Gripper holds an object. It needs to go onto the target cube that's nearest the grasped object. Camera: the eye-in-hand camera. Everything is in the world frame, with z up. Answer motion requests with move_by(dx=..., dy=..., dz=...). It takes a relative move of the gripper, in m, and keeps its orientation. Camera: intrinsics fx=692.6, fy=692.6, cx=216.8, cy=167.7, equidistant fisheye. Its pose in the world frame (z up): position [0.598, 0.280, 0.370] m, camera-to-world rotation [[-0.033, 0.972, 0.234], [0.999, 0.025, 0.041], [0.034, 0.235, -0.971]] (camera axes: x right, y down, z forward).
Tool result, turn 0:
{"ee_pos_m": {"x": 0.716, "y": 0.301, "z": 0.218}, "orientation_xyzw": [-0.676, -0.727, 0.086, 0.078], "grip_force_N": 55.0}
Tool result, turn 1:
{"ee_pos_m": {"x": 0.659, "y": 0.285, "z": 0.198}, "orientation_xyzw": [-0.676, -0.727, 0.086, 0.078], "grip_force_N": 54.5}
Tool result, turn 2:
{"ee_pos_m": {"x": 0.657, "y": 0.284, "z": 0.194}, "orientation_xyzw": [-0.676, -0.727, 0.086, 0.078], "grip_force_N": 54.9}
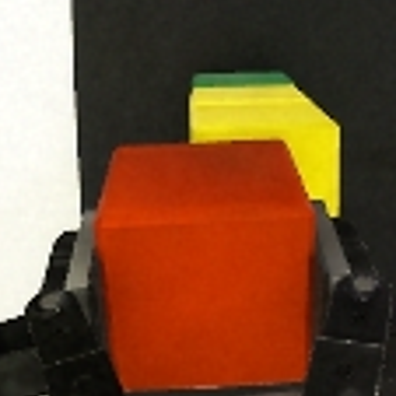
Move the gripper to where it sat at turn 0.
move_by(dx=0.059, dy=0.017, dz=0.024)
